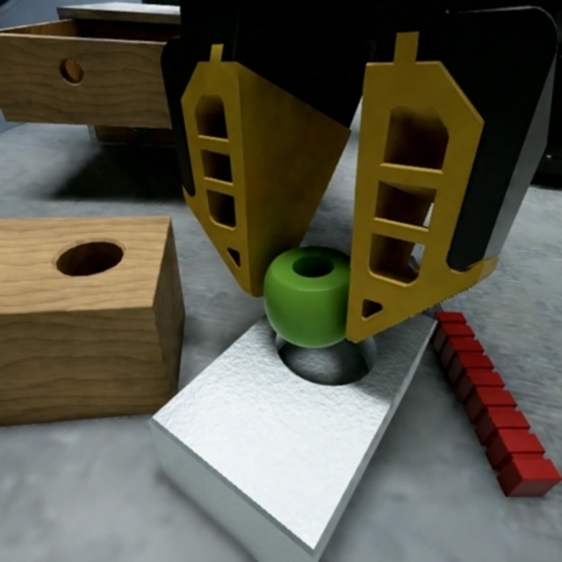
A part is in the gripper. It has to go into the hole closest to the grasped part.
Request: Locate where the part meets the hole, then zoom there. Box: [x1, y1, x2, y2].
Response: [210, 200, 430, 420]
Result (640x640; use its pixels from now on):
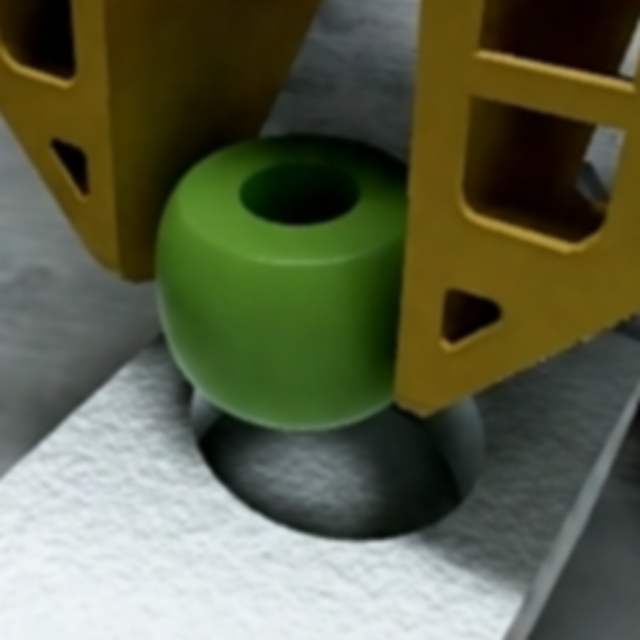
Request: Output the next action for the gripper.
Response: Swing the part's top 7° right and 3° closer to the camera, pivoting on its bottom. Move the part 0.0050 m right and 0.0017 m closer to the camera. Then push it straight in.
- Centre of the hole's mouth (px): [337, 417]
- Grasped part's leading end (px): [300, 352]
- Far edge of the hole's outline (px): [351, 320]
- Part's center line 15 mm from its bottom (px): [299, 232]
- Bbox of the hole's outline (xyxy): [191, 318, 484, 541]
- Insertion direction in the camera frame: [-0.05, 0.78, 0.62]
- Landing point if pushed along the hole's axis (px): [293, 397]
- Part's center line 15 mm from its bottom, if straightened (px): [317, 239]
